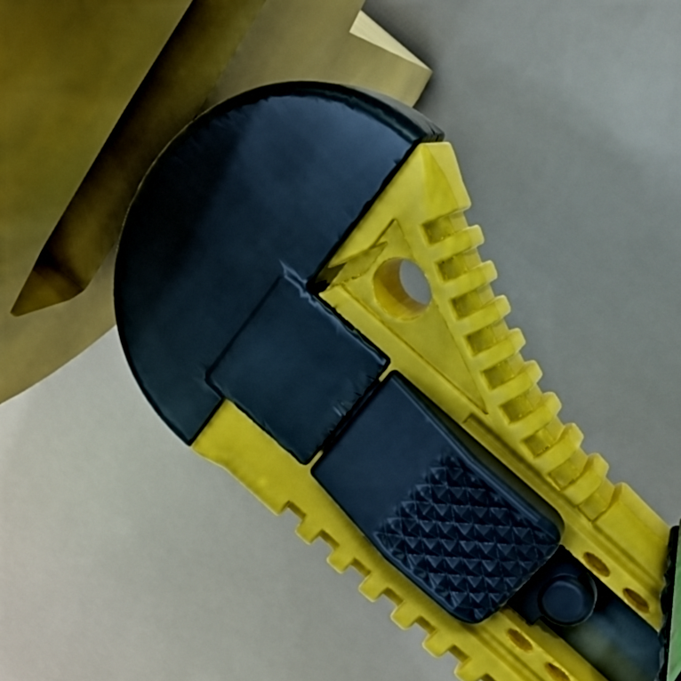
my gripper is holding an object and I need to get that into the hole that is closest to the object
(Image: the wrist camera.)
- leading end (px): (167, 167)

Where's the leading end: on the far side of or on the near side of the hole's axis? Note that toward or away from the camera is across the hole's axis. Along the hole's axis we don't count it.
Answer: far side
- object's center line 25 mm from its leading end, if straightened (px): (365, 333)
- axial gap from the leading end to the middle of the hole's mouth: 0.2 mm
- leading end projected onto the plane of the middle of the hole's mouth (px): (165, 166)

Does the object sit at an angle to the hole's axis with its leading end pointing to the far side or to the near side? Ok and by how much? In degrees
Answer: far side, 1 deg

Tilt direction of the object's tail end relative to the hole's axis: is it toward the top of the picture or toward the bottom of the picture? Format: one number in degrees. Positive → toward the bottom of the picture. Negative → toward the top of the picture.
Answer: 1
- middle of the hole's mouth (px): (153, 127)

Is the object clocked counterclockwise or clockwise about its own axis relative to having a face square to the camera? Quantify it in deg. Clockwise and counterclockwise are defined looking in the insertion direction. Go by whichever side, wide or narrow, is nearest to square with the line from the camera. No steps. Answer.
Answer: counterclockwise, 20 deg
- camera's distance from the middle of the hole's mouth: 10.5 cm
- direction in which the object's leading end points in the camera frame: [-0.75, -0.66, 0.00]
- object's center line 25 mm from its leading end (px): (360, 338)

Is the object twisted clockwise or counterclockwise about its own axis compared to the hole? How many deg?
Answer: clockwise, 1 deg
